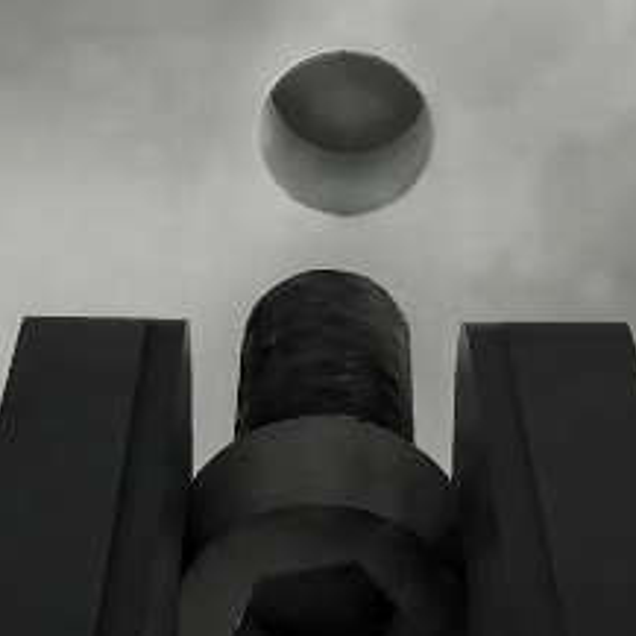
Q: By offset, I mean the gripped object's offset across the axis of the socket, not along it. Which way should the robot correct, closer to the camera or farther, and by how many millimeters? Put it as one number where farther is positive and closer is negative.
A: -5.7 mm
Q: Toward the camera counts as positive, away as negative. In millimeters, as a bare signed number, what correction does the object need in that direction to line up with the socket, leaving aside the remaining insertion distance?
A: 5.7
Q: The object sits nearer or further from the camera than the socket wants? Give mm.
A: Further, 5.7 mm.
